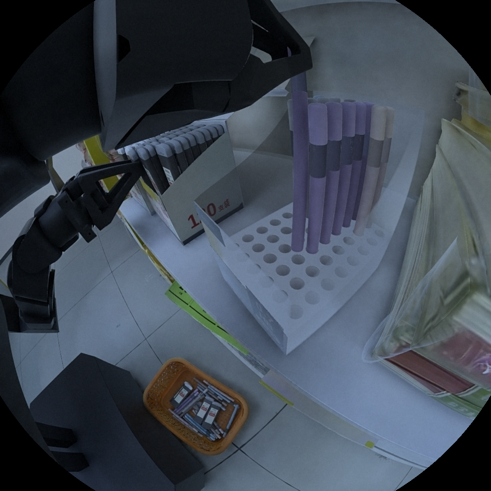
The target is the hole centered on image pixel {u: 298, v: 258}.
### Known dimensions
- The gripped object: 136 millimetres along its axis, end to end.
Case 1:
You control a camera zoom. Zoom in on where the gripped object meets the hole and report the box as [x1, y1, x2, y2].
[240, 200, 340, 300]
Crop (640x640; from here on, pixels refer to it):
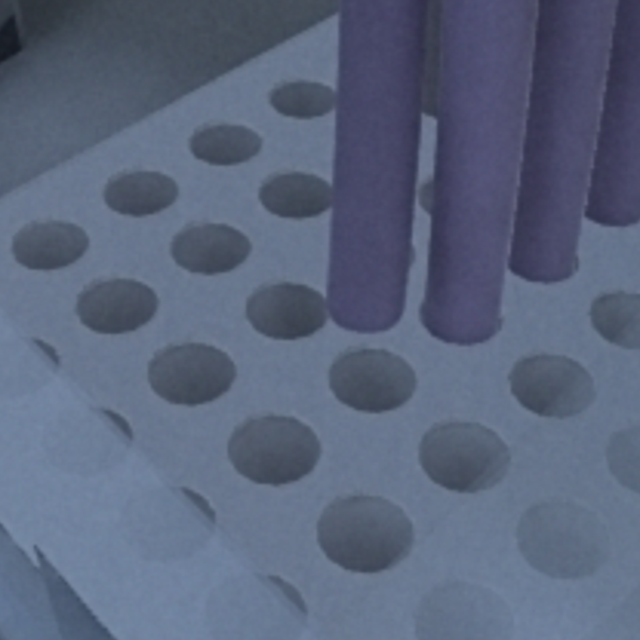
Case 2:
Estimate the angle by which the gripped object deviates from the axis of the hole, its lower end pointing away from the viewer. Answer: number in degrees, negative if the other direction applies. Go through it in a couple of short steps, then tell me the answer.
If it were straight, the gripped object would be seen about 43° from end-on
It's seen about 58° from end-on
Its tail end leans 58 - 43 = 15° away from the viewer, so its lower end points toward the viewer
Answer: -15
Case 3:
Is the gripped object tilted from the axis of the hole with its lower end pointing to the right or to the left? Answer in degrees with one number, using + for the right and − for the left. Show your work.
Lower end at (364, 316)
30 mm back along its center line: (382, 51)
If it were straight, that would be at (369, 90)
The difference has a component of 12.7 px to the right
At about 10.68 px/mm, that's 12.7 / 10.68 = 1.2 mm
Its tail end leans asin(1.2 / 30) = 2° that way, so its lower end points to the left
Answer: -2
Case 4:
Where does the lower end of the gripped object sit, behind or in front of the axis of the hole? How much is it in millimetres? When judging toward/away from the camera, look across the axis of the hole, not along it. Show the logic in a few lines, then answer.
Lower end at (364, 316), hole at (372, 377)
Gap along the axis ≈ 3.3 mm
Pushed straight in, it lands at (363, 337)
Its miss has a component of 39.1 px away from the viewer
Scale that way ≈ 7.04 px/mm
Offset = 39.1 / 7.04 = 5.6 mm
Answer: behind, 5.6 mm
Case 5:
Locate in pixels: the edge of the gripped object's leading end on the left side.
(324, 313)
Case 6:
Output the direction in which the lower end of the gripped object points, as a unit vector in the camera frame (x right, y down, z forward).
[0.06, 0.85, 0.52]
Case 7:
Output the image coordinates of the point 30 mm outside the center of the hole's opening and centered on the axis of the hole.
(381, 158)
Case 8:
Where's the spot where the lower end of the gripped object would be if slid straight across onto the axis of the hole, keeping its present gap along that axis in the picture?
(374, 356)
